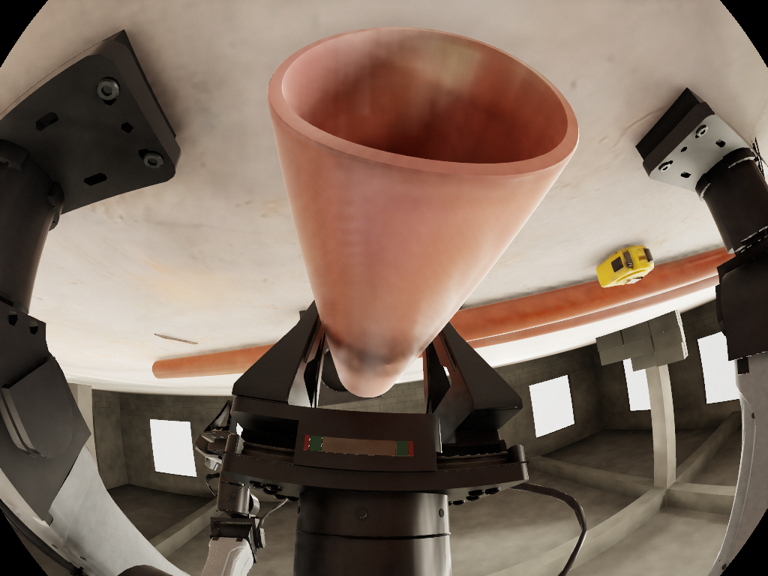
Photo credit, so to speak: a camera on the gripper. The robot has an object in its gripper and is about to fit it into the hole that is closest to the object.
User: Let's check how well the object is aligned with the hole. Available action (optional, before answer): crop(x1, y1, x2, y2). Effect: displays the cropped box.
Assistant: crop(300, 290, 480, 470)
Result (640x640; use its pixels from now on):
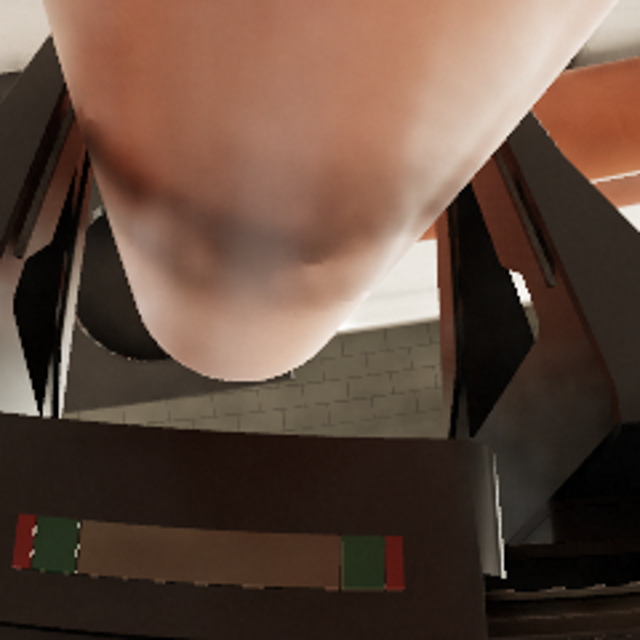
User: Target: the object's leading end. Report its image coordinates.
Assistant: [241, 274]
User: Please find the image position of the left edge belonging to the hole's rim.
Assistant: [62, 273]
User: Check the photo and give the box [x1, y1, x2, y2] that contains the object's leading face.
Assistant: [132, 171, 348, 381]
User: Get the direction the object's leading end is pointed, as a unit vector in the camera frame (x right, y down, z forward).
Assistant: [-0.09, 0.43, 0.90]
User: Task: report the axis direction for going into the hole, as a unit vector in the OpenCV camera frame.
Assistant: [-0.07, 0.33, 0.94]
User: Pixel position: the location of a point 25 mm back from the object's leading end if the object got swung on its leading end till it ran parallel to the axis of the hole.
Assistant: [243, 266]
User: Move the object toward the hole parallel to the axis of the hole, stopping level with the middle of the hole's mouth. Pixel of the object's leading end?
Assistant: [234, 297]
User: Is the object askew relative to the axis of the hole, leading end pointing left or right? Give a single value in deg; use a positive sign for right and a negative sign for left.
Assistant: -1
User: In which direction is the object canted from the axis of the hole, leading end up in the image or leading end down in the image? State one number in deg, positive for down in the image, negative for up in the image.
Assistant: 6
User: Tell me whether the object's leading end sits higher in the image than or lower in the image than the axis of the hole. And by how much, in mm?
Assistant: 6.9 mm lower
